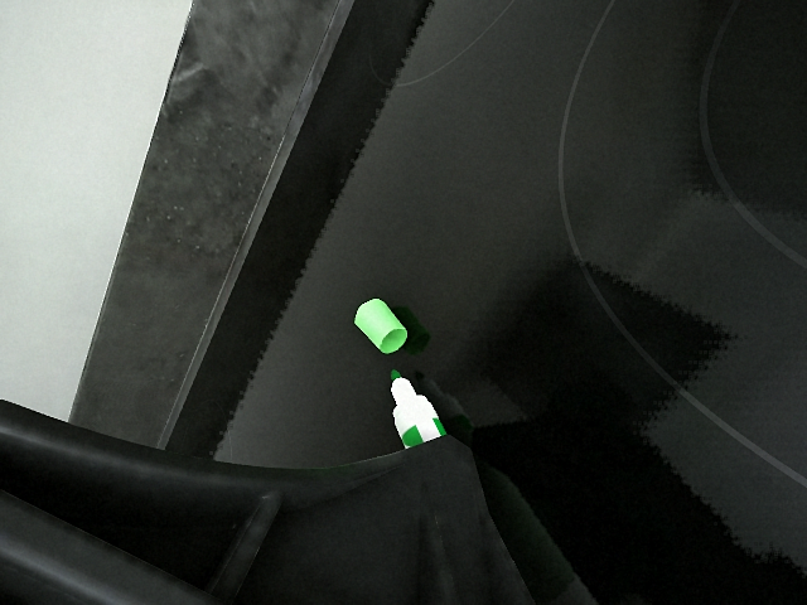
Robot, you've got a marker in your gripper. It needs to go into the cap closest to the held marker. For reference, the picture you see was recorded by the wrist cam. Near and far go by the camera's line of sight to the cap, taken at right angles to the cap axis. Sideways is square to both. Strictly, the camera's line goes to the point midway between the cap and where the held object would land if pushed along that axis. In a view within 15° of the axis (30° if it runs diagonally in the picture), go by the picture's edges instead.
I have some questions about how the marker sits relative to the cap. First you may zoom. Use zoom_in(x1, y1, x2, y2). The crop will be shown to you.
zoom_in(320, 300, 460, 440)
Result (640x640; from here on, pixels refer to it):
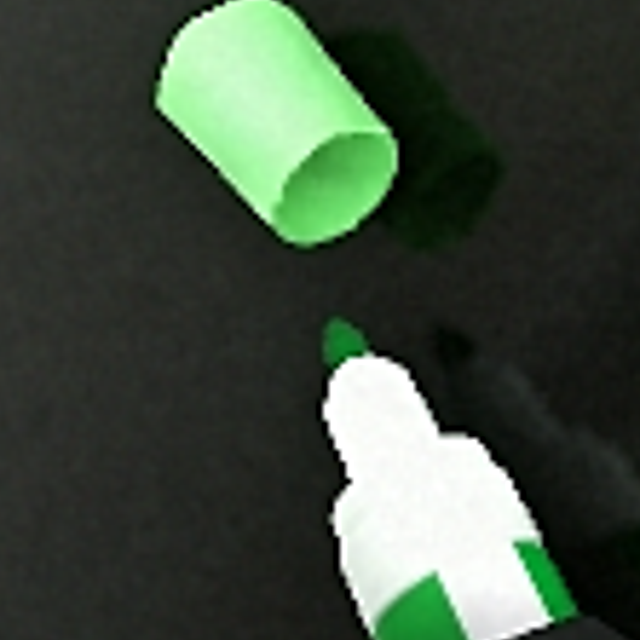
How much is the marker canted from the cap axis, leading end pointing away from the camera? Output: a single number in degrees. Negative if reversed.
-1.6
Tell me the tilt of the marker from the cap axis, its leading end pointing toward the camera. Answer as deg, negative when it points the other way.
1.6
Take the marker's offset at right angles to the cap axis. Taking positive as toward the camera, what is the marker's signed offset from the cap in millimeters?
-6.7 mm
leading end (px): (333, 323)
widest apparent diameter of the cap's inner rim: 137 px
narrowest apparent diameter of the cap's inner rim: 80 px
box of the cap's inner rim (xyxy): [278, 131, 393, 239]
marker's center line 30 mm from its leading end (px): (458, 591)
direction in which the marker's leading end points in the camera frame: [-0.40, -0.66, 0.64]
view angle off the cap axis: 53.8°
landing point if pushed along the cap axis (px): (293, 271)
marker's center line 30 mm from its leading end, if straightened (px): (509, 549)
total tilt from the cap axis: 11.4°
